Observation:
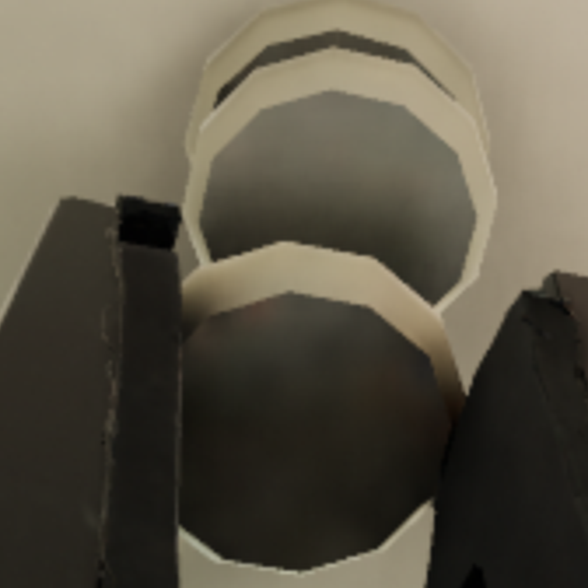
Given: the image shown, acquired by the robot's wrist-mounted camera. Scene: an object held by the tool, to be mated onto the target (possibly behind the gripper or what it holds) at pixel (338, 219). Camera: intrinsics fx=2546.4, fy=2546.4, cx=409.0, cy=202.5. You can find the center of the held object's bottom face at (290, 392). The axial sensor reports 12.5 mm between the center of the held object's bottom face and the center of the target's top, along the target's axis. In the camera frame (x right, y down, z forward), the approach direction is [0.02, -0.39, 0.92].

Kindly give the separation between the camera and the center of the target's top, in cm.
13.1 cm
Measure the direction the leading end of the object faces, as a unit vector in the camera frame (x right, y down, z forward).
[-0.09, -0.36, 0.93]
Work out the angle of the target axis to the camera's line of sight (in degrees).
24°
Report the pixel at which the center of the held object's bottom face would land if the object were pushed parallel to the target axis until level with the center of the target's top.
(304, 281)
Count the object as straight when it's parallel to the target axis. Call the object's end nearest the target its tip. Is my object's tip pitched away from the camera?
Yes.
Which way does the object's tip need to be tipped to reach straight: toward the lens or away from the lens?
Toward the lens, by 2°.
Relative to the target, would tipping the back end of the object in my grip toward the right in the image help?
No
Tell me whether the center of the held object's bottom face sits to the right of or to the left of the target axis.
Left
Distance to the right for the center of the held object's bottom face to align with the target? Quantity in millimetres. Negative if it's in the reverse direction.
1.3
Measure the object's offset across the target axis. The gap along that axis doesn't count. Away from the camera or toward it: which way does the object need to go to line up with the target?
toward
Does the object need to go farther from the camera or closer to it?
Closer to the camera, by 3.7 mm.
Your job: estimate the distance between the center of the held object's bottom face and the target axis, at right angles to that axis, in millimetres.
4.0 mm
